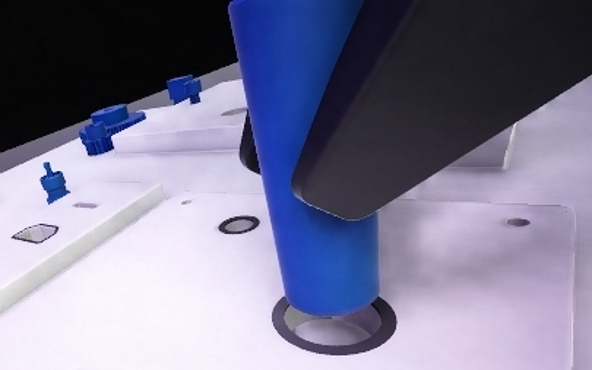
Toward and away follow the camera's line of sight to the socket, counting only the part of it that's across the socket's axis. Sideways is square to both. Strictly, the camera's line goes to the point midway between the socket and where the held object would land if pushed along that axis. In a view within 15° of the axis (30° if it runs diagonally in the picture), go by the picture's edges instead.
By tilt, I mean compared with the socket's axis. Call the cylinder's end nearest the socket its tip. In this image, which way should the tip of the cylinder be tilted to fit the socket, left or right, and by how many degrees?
Left, 6 degrees

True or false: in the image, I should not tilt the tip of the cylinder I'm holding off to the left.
False
